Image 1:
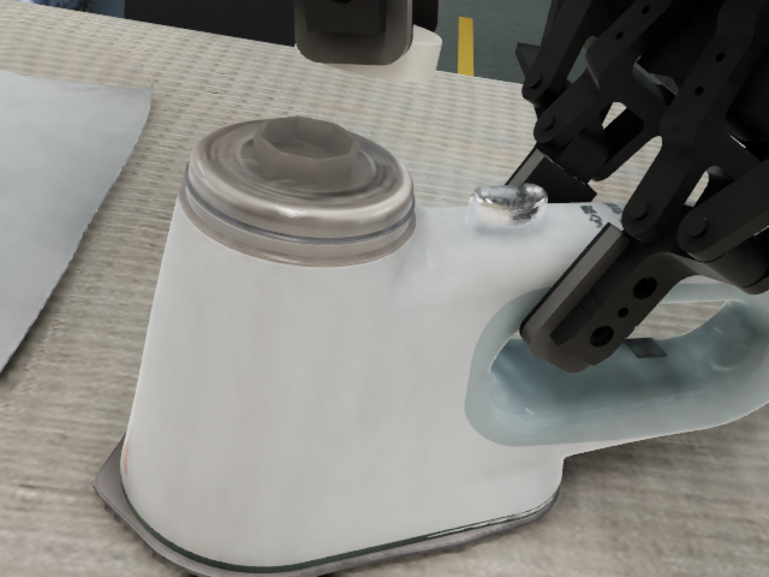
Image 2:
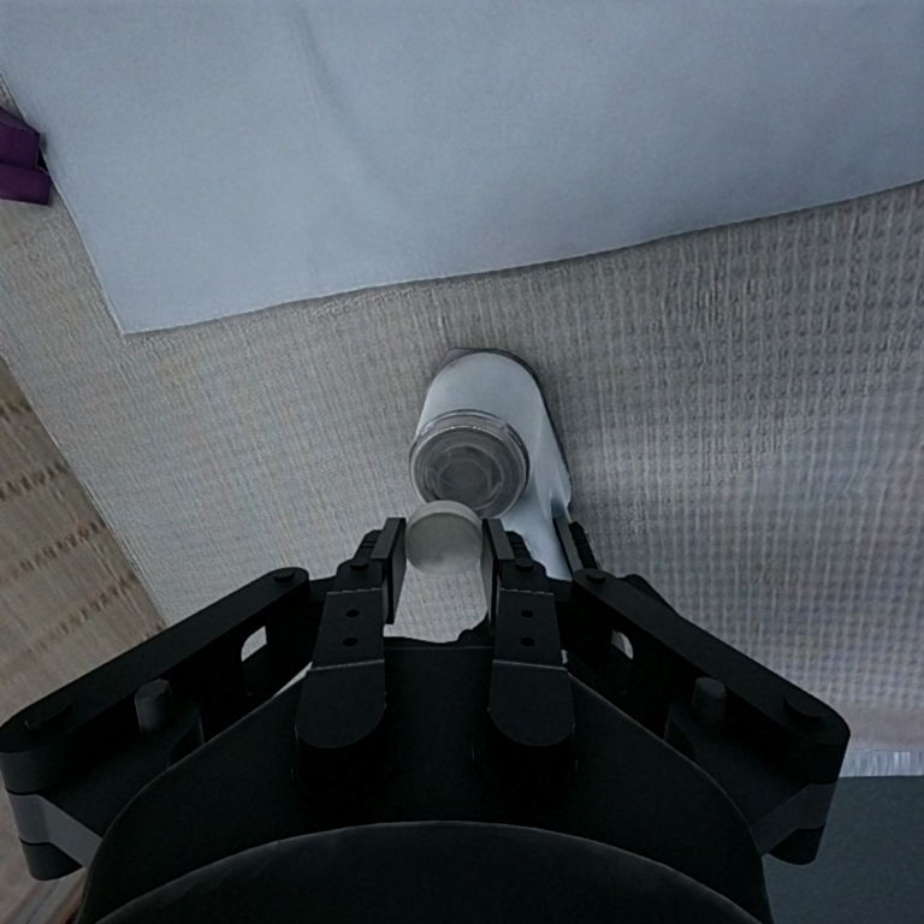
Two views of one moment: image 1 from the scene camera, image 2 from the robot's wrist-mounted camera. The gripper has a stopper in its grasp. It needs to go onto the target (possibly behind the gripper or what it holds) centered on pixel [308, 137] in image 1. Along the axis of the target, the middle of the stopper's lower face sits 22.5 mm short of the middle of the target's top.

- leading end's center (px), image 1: (364, 61)
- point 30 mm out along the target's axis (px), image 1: (325, 9)
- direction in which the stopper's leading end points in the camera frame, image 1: [-0.21, 0.90, 0.37]
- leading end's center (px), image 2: (443, 533)
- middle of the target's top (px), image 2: (463, 483)
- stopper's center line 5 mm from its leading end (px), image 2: (443, 541)
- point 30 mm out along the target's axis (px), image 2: (452, 520)
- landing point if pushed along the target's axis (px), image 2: (452, 505)
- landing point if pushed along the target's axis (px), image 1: (349, 157)
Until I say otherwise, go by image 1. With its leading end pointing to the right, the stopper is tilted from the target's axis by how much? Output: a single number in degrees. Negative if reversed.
-3
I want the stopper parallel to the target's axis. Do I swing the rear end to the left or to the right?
left
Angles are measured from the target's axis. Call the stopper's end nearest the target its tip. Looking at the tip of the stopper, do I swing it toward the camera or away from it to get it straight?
Away
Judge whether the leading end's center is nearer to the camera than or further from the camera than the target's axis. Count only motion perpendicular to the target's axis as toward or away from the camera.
nearer
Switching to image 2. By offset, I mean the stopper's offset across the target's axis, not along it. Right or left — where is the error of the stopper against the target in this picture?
Left
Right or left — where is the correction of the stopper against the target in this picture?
Right
